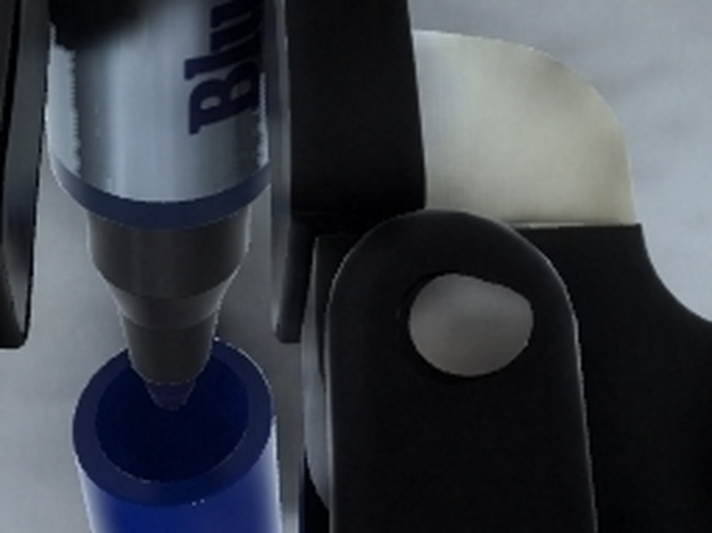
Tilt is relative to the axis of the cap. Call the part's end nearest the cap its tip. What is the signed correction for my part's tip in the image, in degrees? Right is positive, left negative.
4.7°

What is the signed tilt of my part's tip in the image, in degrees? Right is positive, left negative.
-4.7°
